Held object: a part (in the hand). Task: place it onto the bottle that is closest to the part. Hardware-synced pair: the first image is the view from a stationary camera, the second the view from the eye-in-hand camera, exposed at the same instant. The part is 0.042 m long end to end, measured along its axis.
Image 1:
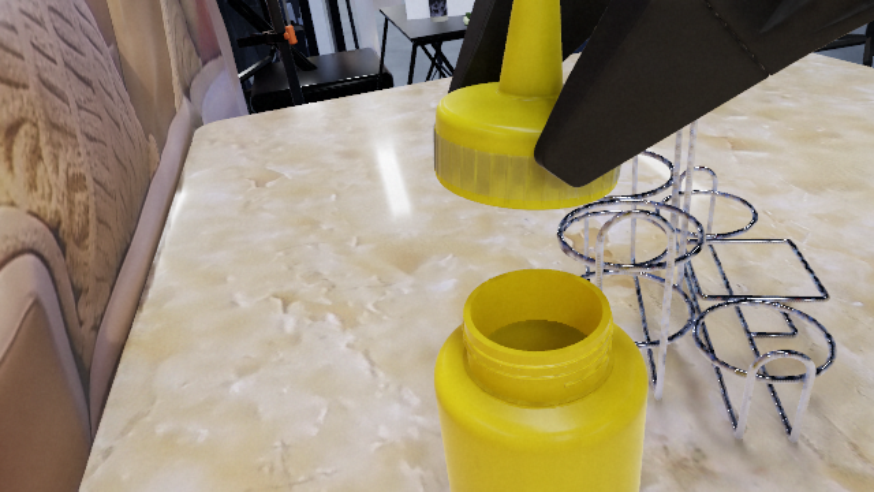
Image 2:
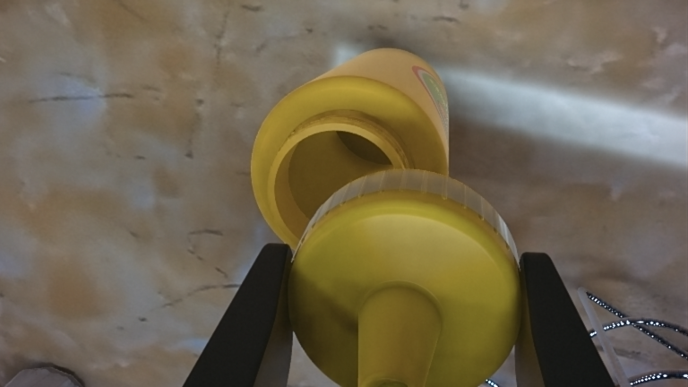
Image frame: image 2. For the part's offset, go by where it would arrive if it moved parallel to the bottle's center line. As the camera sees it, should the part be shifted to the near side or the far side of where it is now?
the near side
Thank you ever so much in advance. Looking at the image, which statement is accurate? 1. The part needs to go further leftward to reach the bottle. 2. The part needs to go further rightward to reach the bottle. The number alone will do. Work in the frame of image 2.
1
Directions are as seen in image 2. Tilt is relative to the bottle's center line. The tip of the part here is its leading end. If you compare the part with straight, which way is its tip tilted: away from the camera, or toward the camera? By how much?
Toward the camera, 6 degrees
